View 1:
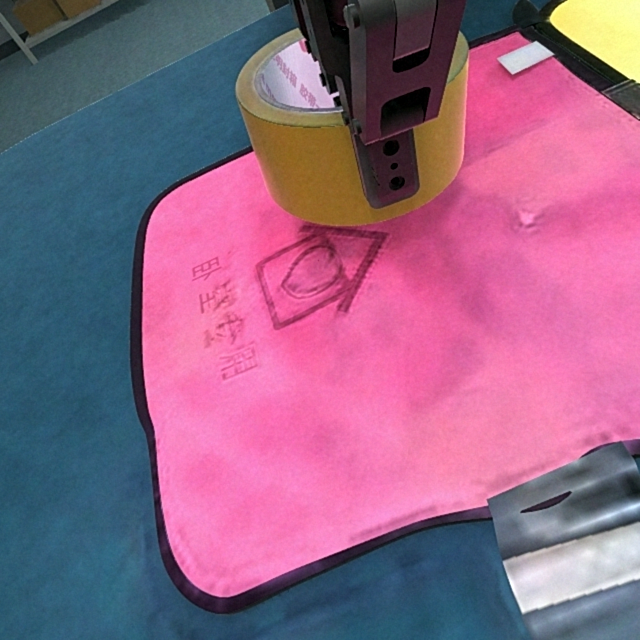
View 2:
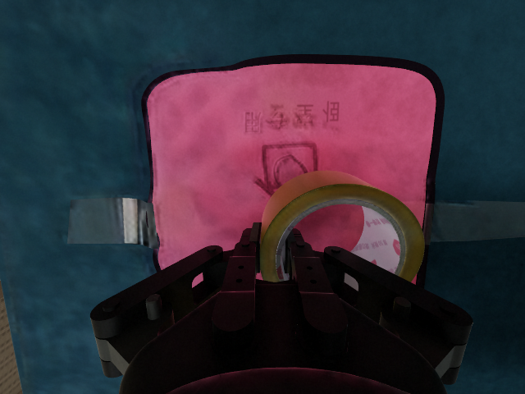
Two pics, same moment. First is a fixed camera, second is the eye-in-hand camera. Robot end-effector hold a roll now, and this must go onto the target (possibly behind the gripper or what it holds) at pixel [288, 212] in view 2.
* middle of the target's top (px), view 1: [382, 242]
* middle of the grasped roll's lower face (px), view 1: [357, 159]
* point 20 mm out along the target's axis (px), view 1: [373, 214]
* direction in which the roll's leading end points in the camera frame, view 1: [0.18, 0.63, 0.76]
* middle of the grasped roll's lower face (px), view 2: [320, 225]
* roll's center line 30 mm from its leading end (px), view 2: [331, 243]
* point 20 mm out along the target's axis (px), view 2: [290, 216]
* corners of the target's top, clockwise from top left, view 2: [141, 64], [442, 60], [412, 336], [163, 335]
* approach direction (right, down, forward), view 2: [0.01, -0.14, 0.99]
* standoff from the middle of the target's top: 37 mm
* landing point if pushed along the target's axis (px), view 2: [311, 216]
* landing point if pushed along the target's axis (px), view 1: [376, 212]
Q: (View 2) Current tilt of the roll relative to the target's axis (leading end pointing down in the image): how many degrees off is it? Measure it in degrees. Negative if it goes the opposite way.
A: -9
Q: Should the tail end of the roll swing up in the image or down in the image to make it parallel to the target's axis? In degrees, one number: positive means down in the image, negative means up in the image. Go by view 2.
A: -9
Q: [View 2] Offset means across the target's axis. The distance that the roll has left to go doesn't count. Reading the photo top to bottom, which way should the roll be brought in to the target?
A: Toward the top
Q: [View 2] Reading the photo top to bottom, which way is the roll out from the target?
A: Toward the bottom
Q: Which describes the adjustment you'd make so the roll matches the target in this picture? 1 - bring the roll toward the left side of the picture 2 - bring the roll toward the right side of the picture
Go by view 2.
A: 1
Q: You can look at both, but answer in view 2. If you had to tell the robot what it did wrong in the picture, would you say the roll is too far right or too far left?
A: I'd say it's too far right.
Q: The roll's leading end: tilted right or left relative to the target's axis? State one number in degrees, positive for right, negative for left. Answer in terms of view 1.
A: -9
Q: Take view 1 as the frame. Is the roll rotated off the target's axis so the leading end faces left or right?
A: left
